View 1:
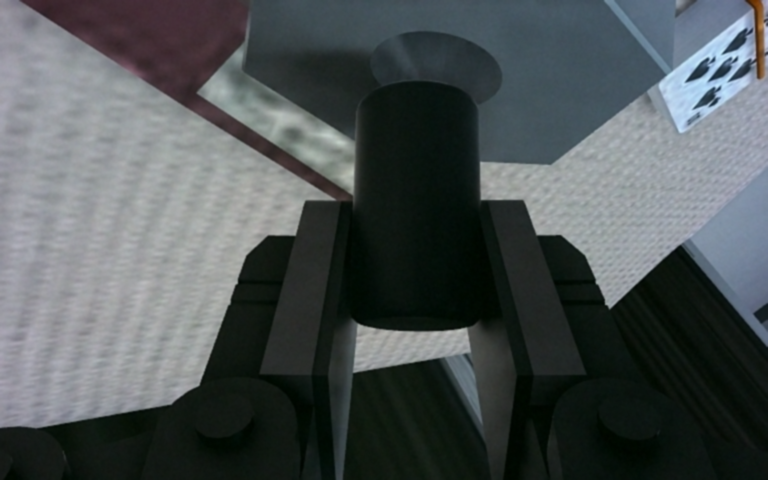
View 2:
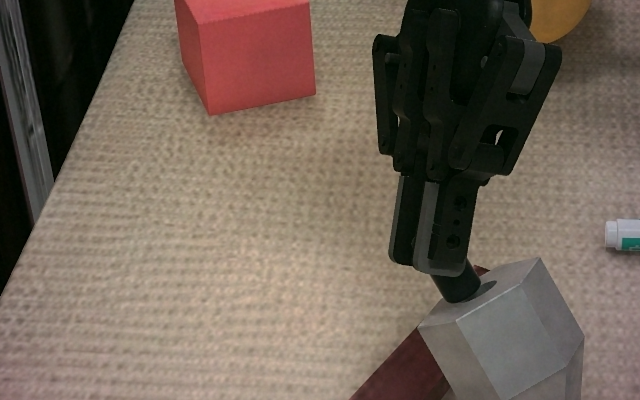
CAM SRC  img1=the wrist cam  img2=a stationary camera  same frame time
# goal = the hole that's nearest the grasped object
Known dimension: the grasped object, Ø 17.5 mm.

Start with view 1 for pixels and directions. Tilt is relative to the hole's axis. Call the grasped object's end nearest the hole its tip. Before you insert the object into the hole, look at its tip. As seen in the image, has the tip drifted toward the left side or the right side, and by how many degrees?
The left side, 9 degrees
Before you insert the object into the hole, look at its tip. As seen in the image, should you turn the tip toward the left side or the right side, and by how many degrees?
The right side, 9 degrees
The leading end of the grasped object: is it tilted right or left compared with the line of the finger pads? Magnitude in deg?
right, 1°
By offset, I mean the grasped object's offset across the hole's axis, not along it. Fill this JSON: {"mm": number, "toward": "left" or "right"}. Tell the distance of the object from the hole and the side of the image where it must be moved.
{"mm": 2, "toward": "right"}
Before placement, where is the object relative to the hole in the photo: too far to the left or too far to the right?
It's too far to the left.
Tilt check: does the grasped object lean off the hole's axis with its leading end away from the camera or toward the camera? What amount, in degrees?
toward, 4°
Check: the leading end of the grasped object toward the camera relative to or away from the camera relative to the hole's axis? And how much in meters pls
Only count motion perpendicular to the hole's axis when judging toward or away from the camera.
away, 0.005 m
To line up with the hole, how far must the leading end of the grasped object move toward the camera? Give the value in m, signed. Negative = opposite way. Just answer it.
0.005
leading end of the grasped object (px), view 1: (417, 105)
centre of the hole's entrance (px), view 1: (435, 73)
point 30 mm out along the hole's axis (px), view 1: (397, 279)
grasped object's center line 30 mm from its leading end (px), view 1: (415, 312)
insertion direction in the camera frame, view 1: [0.18, -0.93, 0.32]
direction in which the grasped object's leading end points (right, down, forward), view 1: [0.02, -0.97, 0.26]
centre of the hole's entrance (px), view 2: (477, 291)
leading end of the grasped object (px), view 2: (464, 292)
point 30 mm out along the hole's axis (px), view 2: (443, 231)
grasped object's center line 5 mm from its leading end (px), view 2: (458, 283)
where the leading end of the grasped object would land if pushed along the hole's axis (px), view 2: (467, 297)
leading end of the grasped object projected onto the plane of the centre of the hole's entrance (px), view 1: (420, 90)
